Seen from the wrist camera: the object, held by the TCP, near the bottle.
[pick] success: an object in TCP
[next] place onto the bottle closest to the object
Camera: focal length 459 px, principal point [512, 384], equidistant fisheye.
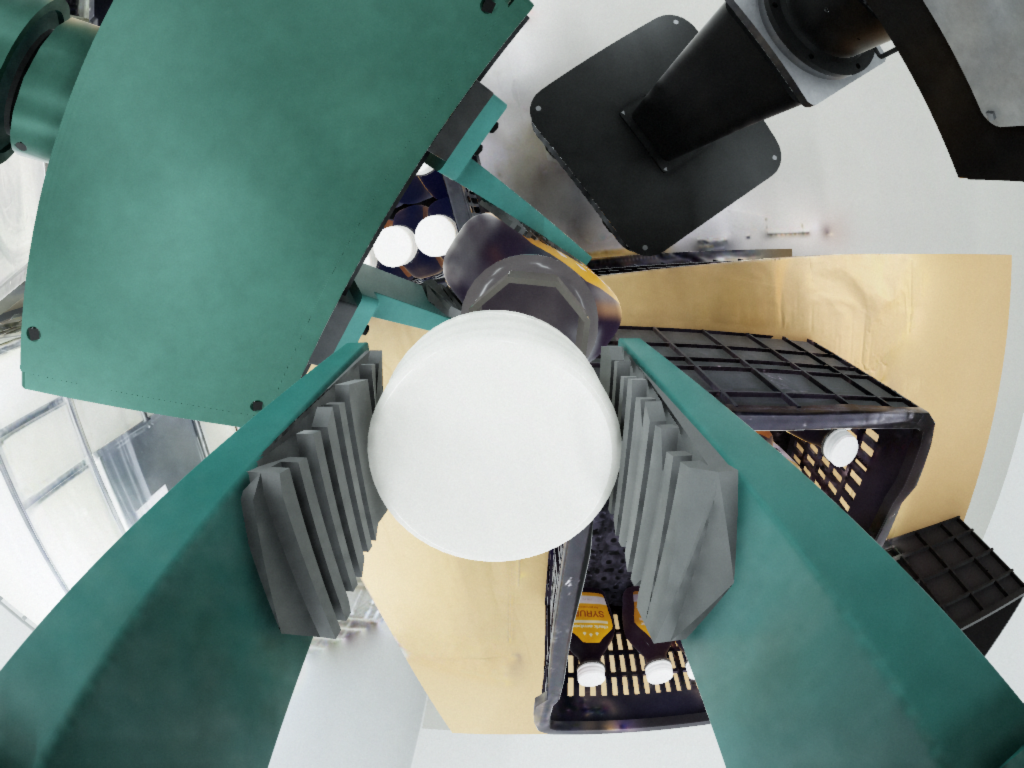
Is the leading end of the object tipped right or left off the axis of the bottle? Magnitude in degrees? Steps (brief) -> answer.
Leading end at [494, 413]
10 mm back along its center line: [494, 438]
If it were straight, that would be at [487, 439]
The difference has a component of 6.7 px right
At about 6.45 px/mm, that's 6.7 / 6.45 = 1.0 mm
Its back end leans asin(1.0 / 10) = 6° that way, so its leading end points left
Answer: 6° left

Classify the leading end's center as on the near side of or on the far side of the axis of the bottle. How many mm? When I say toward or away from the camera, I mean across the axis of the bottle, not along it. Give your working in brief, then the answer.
Leading end at [494, 413], bottle at [527, 339]
Gap along the axis ≈ 34.8 mm
Pushed straight on, it lands at [509, 357]
Its miss has a component of 21.8 px to the far side
Scale that way ≈ 3.94 px/mm
Offset = 21.8 / 3.94 = 5.5 mm
Answer: 5.5 mm to the far side

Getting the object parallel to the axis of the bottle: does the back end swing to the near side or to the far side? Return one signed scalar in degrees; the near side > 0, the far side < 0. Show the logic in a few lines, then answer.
Leading end at [494, 413]
10 mm back along its center line: [494, 438]
If it were straight, that would be at [487, 439]
The difference has a component of 2.1 px to the near side
At about 5.7 px/mm, that's 2.1 / 5.7 = 0.4 mm
Its back end leans asin(0.4 / 10) = 2° that way, so its leading end points to the far side
Answer: -2
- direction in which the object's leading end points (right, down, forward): [-0.04, -0.32, 0.95]
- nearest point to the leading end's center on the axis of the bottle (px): [519, 389]
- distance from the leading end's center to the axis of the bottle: 6.5 mm
